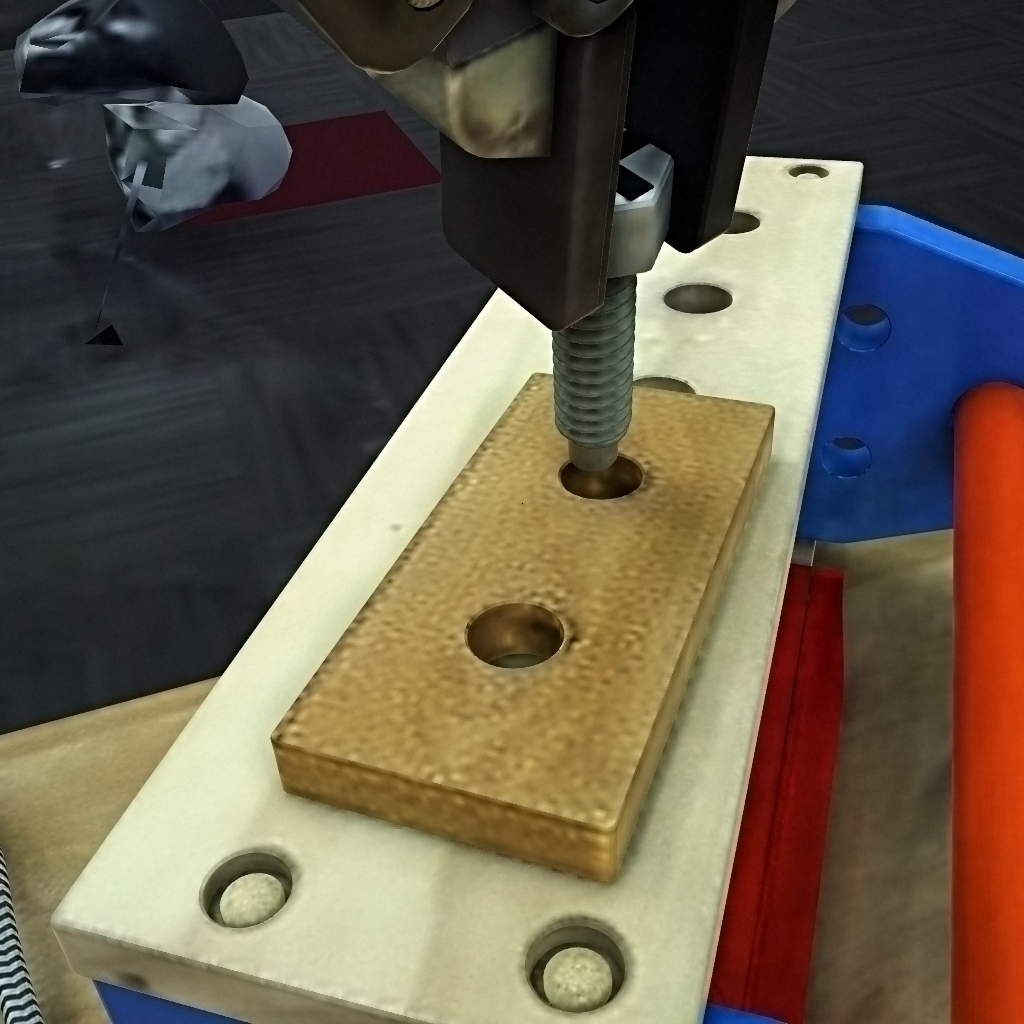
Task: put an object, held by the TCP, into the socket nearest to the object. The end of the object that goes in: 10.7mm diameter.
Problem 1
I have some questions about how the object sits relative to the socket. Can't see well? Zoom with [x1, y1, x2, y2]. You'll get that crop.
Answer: [380, 190, 740, 550]
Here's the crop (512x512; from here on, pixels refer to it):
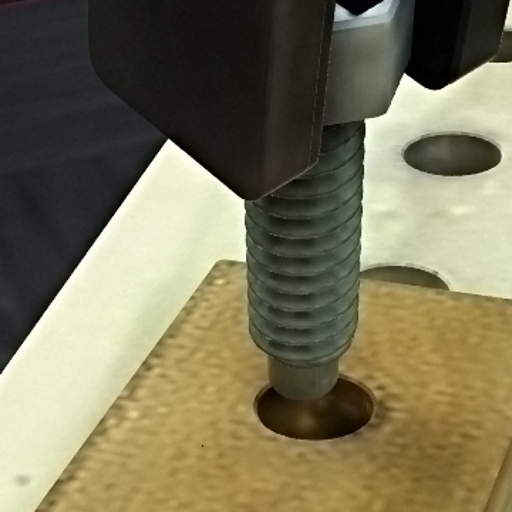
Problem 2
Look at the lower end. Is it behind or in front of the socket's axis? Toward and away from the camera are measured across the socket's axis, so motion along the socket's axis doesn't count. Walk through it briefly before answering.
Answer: Lower end at (303,376), socket at (314,404)
Gap along the axis ≈ 2.4 mm
Pushed straight in, it lands at (303,395)
Its miss has a component of 9.0 px away from the viewer
Scale that way ≈ 5.35 px/mm
Offset = 9.0 / 5.35 = 1.7 mm
=> Behind
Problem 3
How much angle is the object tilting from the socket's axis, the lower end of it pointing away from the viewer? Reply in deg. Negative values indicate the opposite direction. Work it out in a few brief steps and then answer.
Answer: If it were straight, the object would be seen about 57° from end-on
It's seen about 41° from end-on
Its upper end leans 57 - 41 = 16° toward the viewer, so its lower end points away from the viewer
=> 16
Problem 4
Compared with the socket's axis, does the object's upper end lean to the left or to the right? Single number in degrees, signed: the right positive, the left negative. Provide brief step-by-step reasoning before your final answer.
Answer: Lower end at (303,376)
20 mm back along its center line: (303,239)
If it were straight, that would be at (299,204)
The difference has a component of 2.9 px to the right
At about 10.43 px/mm, that's 2.9 / 10.43 = 0.3 mm
Its upper end leans asin(0.3 / 20) = 1° that way, so its lower end points to the left
=> 1
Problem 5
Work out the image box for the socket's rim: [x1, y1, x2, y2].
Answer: [256, 372, 373, 438]
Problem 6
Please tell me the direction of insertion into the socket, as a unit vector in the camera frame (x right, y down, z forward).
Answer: [0.06, 0.81, 0.59]
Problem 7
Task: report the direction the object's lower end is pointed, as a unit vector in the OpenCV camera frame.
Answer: [0.05, 0.61, 0.79]
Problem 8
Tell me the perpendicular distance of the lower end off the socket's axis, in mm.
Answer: 2.1 mm
